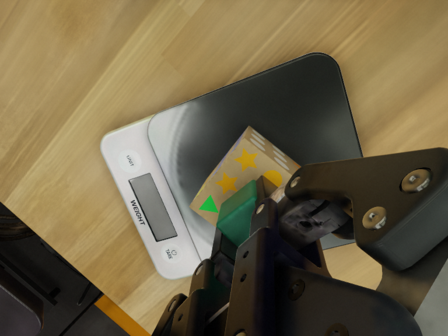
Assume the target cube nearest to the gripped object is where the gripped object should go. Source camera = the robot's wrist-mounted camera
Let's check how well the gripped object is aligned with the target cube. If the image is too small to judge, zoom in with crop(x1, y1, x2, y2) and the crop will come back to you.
crop(160, 90, 380, 310)
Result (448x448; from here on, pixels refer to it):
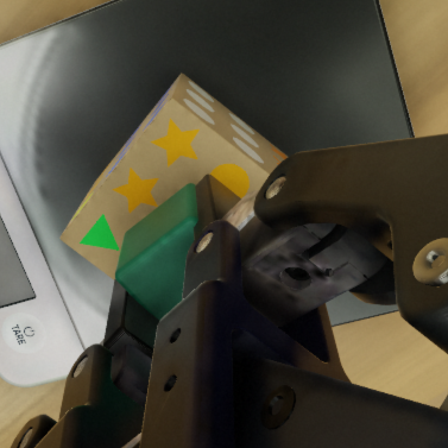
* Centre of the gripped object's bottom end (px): (185, 238)
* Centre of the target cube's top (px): (187, 229)
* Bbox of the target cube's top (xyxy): [58, 96, 327, 347]
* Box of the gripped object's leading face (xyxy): [122, 178, 250, 294]
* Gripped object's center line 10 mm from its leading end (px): (185, 255)
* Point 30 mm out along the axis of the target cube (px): (182, 277)
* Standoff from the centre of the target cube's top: 7 mm
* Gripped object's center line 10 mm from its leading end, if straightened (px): (184, 253)
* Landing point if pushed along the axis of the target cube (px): (186, 229)
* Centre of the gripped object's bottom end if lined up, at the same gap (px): (186, 238)
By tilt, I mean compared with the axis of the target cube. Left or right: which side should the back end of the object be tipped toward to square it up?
Left
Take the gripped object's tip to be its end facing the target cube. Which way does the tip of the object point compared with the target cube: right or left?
Left
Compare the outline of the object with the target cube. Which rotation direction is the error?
Clockwise
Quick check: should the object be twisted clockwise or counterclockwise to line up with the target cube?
counterclockwise
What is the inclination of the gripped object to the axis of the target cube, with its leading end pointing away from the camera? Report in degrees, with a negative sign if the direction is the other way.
-2
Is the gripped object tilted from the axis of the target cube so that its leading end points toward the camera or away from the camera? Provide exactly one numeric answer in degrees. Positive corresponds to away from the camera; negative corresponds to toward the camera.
-2
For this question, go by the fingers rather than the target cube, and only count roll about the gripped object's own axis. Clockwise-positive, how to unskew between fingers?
-9°
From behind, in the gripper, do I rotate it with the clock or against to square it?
against
